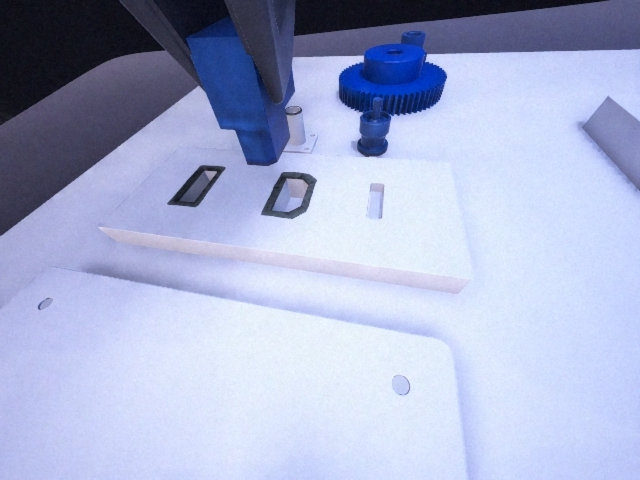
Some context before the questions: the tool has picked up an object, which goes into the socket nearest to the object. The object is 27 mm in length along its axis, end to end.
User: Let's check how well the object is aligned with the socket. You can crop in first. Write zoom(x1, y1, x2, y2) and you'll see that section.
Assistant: zoom(150, 30, 390, 270)
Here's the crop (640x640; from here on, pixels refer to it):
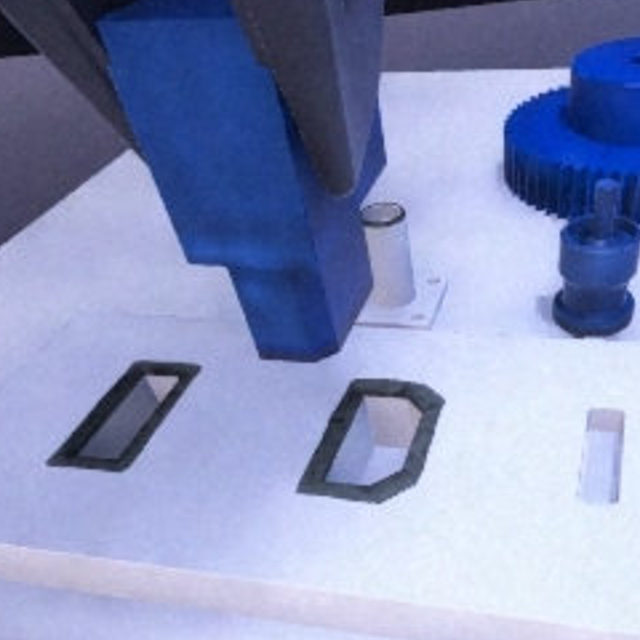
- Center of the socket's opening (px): x=377, y=435
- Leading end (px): x=323, y=315
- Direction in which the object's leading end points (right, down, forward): [0.06, 0.60, 0.80]
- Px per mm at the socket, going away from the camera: 5.0
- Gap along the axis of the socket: 17.9 mm
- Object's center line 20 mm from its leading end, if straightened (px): x=265, y=89
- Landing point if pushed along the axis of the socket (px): x=355, y=441
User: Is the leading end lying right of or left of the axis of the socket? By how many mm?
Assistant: Left, 3.0 mm
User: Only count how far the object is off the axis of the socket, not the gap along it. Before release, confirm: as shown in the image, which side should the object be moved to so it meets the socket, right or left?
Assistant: Right
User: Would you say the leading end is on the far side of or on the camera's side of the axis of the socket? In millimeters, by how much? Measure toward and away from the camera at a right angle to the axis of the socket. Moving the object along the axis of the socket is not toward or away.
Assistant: Camera's side, 0.3 mm
